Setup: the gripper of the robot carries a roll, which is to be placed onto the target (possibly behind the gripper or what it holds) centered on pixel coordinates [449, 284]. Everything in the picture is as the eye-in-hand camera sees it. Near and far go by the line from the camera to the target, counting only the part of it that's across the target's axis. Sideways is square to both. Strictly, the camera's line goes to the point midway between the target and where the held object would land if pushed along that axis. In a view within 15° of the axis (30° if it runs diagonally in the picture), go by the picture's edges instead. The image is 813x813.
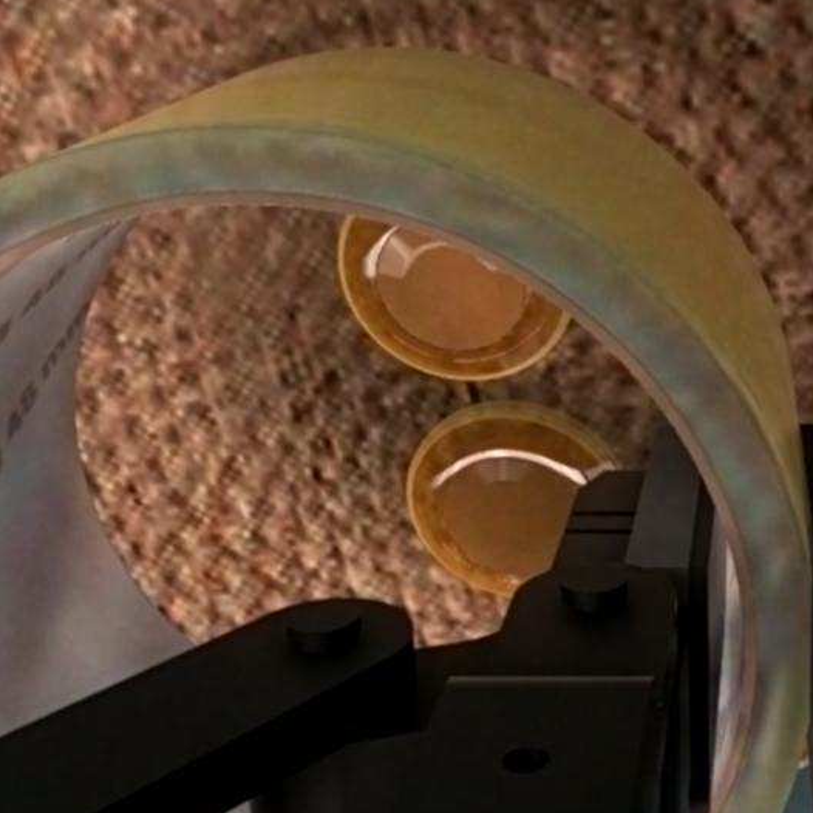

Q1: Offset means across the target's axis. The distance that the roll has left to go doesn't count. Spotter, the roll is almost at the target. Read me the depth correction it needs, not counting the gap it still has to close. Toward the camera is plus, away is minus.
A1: +9.6 mm

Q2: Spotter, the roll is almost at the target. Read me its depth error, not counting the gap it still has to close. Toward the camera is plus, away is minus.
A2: -9.6 mm

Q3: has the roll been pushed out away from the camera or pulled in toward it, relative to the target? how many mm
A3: pushed out away from the camera, 9.6 mm

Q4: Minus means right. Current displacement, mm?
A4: -5.5 mm

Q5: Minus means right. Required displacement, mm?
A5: 5.5 mm

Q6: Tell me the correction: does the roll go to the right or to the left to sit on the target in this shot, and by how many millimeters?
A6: To the left, 5.5 millimeters

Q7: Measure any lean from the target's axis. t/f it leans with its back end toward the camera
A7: true

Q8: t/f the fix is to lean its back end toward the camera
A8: false

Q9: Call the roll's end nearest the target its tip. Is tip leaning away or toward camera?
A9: away
